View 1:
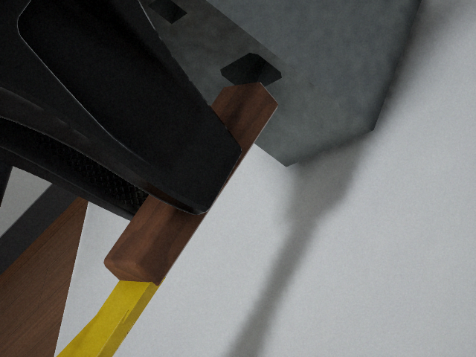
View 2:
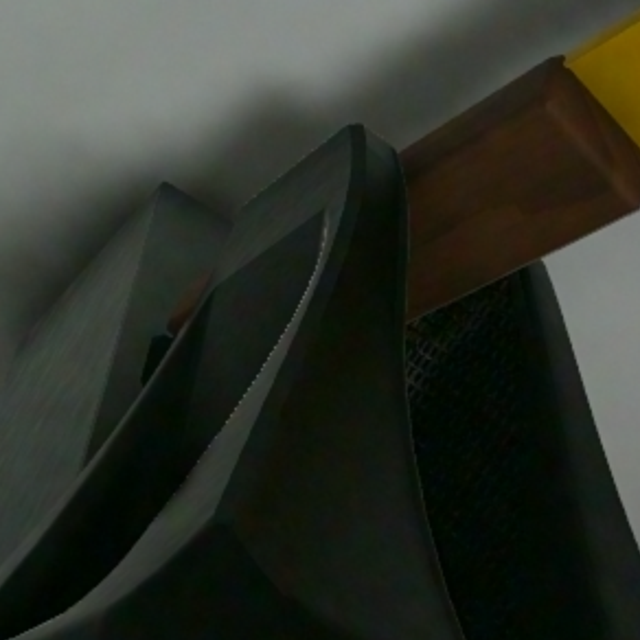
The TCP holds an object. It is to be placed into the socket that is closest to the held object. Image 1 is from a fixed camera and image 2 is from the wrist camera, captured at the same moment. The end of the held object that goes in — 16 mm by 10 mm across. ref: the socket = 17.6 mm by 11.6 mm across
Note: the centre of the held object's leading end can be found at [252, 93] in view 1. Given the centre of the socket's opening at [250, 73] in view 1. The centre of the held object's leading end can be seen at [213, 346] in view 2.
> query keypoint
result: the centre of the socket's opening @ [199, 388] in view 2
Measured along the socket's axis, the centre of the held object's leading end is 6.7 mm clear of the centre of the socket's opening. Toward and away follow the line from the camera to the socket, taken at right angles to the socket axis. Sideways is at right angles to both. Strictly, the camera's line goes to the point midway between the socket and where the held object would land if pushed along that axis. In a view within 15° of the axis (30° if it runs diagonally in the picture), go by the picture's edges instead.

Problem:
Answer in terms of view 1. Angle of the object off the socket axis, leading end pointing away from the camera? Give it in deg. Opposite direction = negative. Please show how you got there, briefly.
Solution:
If it were straight, the object would be seen about 57° from end-on
It's seen about 61° from end-on
Its back end leans 61 - 57 = 4° farther from the camera, so its leading end points closer to the camera
So: -4
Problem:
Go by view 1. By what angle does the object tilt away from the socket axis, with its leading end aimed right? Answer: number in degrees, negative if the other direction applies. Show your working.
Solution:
Leading end at [252, 93]
50 mm back along its center line: [154, 238]
If it were straight, that would be at [184, 248]
The difference has a component of 31.7 px left
At about 4.03 px/mm, that's 31.7 / 4.03 = 7.9 mm
Its back end leans asin(7.9 / 50) = 9° that way, so its leading end points right
So: 9
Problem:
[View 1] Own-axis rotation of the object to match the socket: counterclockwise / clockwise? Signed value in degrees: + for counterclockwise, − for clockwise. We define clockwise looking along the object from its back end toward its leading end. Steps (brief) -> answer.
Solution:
Across its leading end, its midline runs from [241, 80] to [263, 106]
Matched to the socket, that would run from [239, 81] to [265, 106]
So it's rolled about 10° clockwise
So: 10
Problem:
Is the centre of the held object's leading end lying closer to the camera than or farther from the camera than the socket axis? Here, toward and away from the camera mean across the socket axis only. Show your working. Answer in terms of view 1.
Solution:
View 1: leading end at [252, 93], socket at [250, 73]
View 2: leading end at [213, 346], socket at [199, 388]
Let g be the gap along the axis, d the offset away from view 1's camera, and s the offset to the right in view 1
s ≈ 2.8 mm
In view 1 it looks 4.7 mm out along the axis: 0.83 g + 0.56 d = 4.7
In view 2 it looks -3.1 mm across the axis (down is positive): 0.63 d - 0.77 s = -3.1
Solving: g = 6.7 mm, d = -1.5 mm
So: Closer
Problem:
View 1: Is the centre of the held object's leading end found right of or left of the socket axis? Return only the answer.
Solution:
Right
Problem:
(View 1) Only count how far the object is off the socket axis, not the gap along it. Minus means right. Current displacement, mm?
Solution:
-2.8 mm
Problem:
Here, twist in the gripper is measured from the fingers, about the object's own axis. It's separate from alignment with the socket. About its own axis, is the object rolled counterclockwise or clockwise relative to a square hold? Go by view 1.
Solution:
Clockwise
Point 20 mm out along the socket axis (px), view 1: [224, 131]
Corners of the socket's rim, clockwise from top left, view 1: [216, 71], [253, 50], [285, 75], [248, 95]
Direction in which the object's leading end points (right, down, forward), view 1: [0.50, -0.75, 0.43]
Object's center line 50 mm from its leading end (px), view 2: [510, 181]
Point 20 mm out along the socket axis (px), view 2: [285, 314]
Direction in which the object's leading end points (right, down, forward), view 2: [-0.59, 0.37, 0.71]
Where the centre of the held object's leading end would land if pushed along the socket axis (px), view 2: [187, 369]
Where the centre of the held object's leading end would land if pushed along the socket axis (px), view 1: [261, 74]
